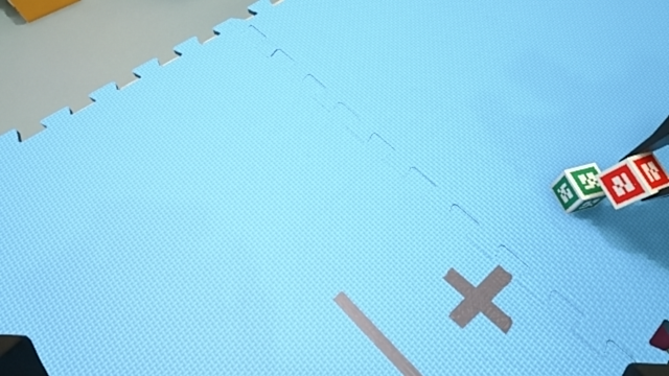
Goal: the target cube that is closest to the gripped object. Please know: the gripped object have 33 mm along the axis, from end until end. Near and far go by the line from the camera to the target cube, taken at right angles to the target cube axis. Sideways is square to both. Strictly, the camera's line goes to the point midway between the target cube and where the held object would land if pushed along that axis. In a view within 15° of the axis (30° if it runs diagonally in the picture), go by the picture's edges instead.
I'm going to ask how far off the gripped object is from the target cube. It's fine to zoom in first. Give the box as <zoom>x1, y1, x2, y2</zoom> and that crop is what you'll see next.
<zoom>509, 140, 669, 300</zoom>
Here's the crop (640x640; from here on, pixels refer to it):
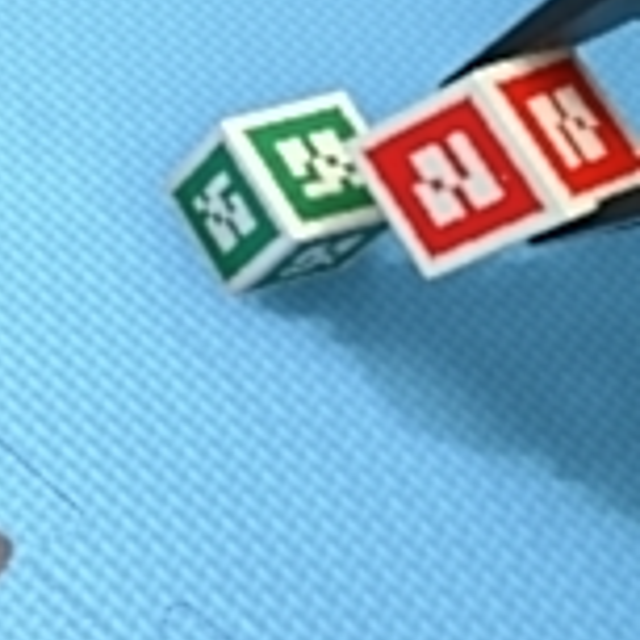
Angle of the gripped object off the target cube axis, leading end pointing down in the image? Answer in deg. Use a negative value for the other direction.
-12
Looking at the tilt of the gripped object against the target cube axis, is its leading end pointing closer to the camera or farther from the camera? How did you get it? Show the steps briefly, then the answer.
Leading end at (430, 193)
30 mm back along its center line: (558, 132)
If it were straight, that would be at (519, 121)
The difference has a component of 20.4 px farther from the camera
At about 3.81 px/mm, that's 20.4 / 3.81 = 5.4 mm
Its back end leans asin(5.4 / 30) = 10° that way, so its leading end points closer to the camera
Final answer: closer
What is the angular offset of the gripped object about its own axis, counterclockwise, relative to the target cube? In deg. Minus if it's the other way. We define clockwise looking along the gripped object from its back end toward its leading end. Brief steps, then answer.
Across its leading end, its midline runs from (388, 128) to (473, 260)
Matched to the target cube, that would run from (394, 126) to (467, 262)
So it's rolled about 8° counterclockwise
Final answer: 8
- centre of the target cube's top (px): (320, 163)
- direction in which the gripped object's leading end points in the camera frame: [-0.28, 0.41, 0.87]
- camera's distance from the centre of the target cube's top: 45.6 cm
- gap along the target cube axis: 20.0 mm
